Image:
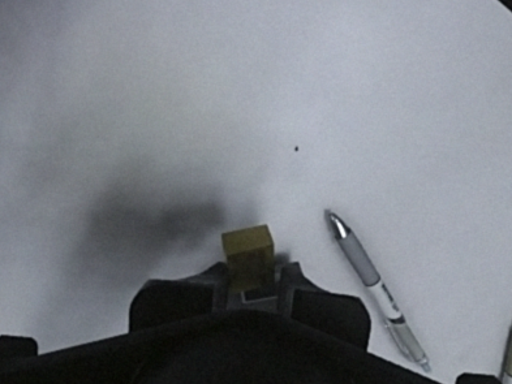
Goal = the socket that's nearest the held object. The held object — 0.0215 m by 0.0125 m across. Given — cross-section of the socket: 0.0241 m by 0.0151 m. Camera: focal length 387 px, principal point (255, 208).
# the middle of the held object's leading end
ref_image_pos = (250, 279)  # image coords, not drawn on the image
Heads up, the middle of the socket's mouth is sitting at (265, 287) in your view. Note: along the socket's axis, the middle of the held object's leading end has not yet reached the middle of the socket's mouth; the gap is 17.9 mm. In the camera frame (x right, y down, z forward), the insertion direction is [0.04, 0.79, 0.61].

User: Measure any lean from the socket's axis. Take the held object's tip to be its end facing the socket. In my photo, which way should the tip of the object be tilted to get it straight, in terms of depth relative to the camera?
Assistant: Toward the camera
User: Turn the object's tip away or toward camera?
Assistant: toward
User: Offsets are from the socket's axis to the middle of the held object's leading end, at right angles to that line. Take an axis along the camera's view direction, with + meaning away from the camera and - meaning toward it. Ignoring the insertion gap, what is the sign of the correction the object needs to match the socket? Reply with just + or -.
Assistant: +
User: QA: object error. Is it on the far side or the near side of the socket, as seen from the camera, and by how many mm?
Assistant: Near side, 10.2 mm
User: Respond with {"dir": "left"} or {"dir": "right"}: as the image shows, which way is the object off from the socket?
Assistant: {"dir": "left"}
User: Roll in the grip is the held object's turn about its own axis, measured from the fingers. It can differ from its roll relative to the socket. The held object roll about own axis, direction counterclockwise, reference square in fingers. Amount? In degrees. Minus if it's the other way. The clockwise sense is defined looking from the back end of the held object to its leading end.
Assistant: 18.3
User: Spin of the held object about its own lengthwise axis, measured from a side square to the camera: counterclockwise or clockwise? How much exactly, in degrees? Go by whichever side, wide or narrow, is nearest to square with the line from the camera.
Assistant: Counterclockwise, 10.8°
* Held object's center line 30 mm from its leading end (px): (247, 241)
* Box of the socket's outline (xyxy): [241, 273, 290, 301]
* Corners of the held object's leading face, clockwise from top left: (226, 274), (267, 264), (275, 284), (232, 295)
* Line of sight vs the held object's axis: 32.7°
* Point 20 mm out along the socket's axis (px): (264, 260)
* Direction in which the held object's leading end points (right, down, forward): [0.03, 0.68, 0.73]
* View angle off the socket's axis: 40.9°
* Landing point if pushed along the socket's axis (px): (252, 302)
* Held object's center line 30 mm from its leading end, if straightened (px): (247, 233)
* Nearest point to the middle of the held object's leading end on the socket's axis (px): (264, 263)
